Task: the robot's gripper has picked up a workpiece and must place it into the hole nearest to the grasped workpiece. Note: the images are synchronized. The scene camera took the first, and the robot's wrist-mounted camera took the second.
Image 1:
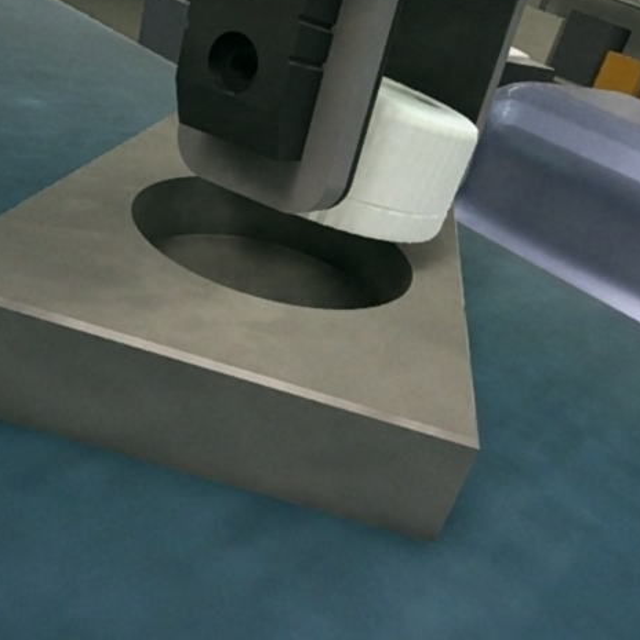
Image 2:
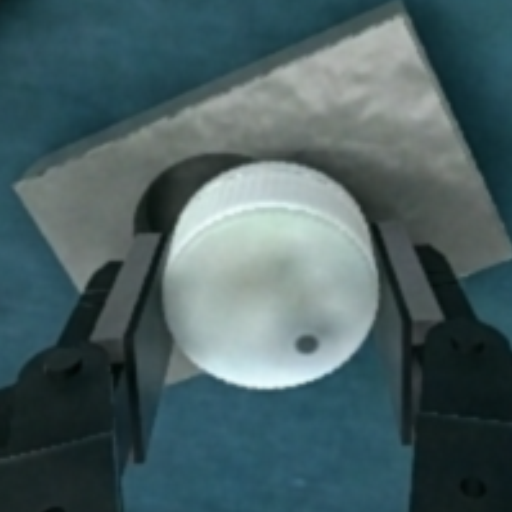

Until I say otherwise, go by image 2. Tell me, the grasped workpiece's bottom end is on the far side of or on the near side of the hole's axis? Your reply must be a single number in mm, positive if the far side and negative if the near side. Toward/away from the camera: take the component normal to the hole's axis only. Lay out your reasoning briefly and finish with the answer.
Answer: Image 2: leading end at (272, 248), hole at (226, 239)
Image 1: leading end at (318, 184), hole at (279, 234)
Let g be the gap along the axis, d the offset away from image 2's camera, and s the offset to the right in image 2
s ≈ 9.9 mm
In image 2 it looks -1.1 mm out along the axis: 0.55 g + 0.84 d - 0.05 s = -1.1
In image 1 it looks 9.3 mm out along the axis: 0.92 g - 0.27 d + 0.27 s = 9.3
Solving: g = 5.9 mm, d = -4.6 mm
Answer: -4.6

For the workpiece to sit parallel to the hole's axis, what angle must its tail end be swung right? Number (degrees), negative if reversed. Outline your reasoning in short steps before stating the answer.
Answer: Leading end at (272, 248)
10 mm back along its center line: (271, 277)
If it were straight, that would be at (266, 276)
The difference has a component of 5.1 px right
At about 5.12 px/mm, that's 5.1 / 5.12 = 1.0 mm
Its tail end leans asin(1.0 / 10) = 6° that way, so its leading end points left
Answer: -6

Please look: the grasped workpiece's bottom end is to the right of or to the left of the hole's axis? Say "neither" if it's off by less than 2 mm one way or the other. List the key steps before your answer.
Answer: Leading end at (272, 248), hole at (226, 239)
Gap along the axis ≈ 5.8 mm
Pushed straight in, it lands at (275, 233)
Its miss has a component of 45.1 px right
Scale that way ≈ 4.57 px/mm
Offset = 45.1 / 4.57 = 9.9 mm
Answer: Right
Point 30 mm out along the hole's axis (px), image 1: (335, 29)
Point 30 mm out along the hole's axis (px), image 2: (197, 332)
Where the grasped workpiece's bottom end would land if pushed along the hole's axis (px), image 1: (308, 217)

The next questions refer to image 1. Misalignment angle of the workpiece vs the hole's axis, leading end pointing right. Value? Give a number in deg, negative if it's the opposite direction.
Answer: -4

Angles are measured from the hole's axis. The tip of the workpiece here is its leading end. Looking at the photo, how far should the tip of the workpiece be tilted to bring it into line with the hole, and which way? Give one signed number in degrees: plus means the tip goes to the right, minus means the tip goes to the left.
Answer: 4°

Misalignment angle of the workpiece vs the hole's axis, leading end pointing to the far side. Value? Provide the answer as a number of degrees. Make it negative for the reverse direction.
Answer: -4
